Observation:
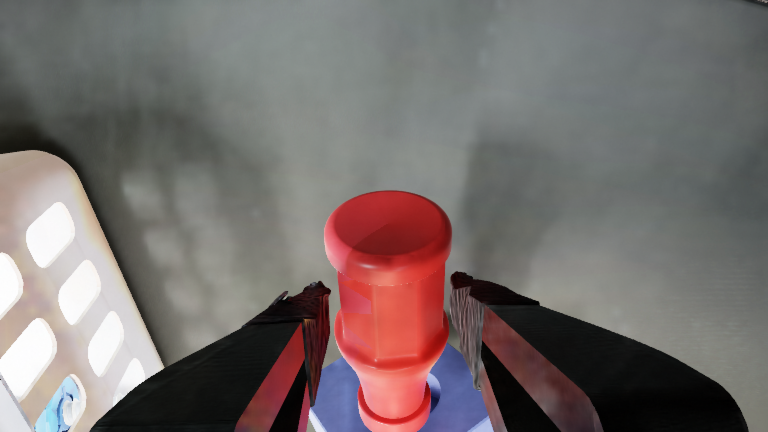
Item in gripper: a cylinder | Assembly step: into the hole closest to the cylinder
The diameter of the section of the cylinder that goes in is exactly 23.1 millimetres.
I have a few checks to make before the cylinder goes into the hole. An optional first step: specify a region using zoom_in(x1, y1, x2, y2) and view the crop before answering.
zoom_in(280, 102, 610, 432)
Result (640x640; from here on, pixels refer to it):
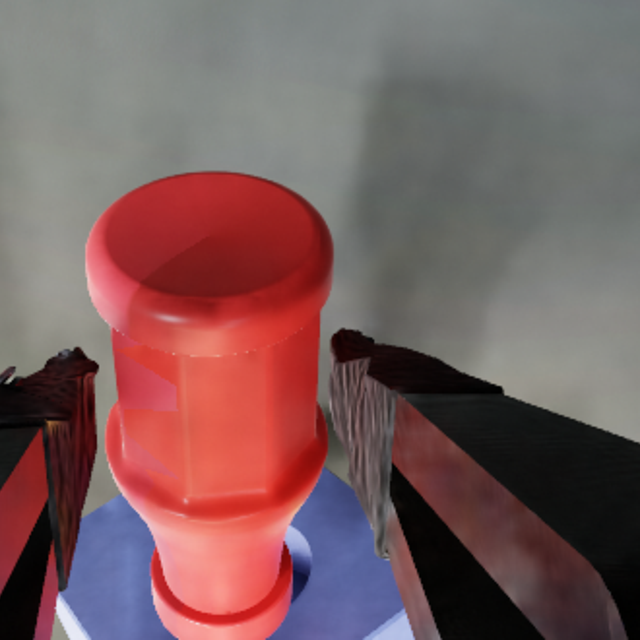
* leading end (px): (222, 593)
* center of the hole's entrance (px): (239, 572)
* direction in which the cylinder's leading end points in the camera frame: [0.03, 0.81, 0.59]
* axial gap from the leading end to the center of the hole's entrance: 14.1 mm
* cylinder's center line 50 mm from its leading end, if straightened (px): (127, 352)
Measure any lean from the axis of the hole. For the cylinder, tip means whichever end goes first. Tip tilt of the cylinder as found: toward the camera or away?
As found, the tip is tilted 13.2° away from the camera.
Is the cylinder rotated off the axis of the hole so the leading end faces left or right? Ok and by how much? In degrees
left, 11.7°
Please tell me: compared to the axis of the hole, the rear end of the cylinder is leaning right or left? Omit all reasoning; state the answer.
right
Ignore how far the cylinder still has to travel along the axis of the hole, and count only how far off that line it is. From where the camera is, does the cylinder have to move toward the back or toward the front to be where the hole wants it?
back
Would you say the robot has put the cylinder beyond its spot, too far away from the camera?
No
